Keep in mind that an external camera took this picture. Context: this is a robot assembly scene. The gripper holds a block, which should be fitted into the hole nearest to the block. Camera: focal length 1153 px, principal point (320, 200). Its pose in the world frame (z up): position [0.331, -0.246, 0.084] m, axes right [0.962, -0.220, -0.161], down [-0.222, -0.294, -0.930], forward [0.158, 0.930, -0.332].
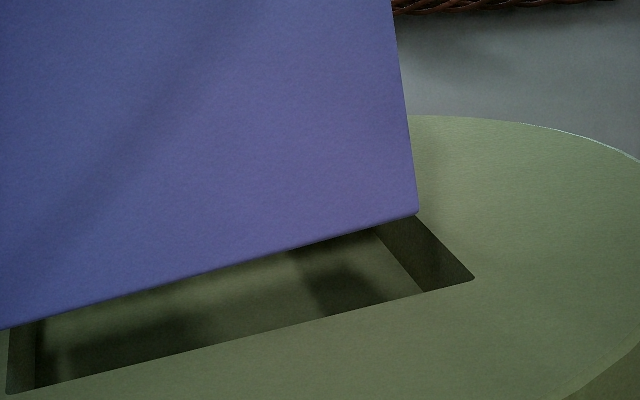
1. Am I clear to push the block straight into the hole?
No. Turn the block 7° clockwise, as seen from its tail end. Shift the block 5.5 mm right. Then push it straight in.
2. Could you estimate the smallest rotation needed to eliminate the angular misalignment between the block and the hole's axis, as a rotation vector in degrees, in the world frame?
[0, 0, 0]
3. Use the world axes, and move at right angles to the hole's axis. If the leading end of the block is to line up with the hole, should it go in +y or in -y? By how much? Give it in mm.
+y, 0.5 mm
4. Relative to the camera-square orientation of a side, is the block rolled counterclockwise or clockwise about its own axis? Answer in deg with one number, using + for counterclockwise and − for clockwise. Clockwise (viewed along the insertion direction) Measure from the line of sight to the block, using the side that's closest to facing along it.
8
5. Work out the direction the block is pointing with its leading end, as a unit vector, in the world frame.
[0.00, -0.01, -1.00]
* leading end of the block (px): (170, 210)
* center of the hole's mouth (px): (215, 253)
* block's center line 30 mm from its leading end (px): (130, 23)
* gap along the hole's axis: 8.9 mm
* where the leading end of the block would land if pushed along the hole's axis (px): (181, 262)
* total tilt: 0°
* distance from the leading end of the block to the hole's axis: 5.6 mm
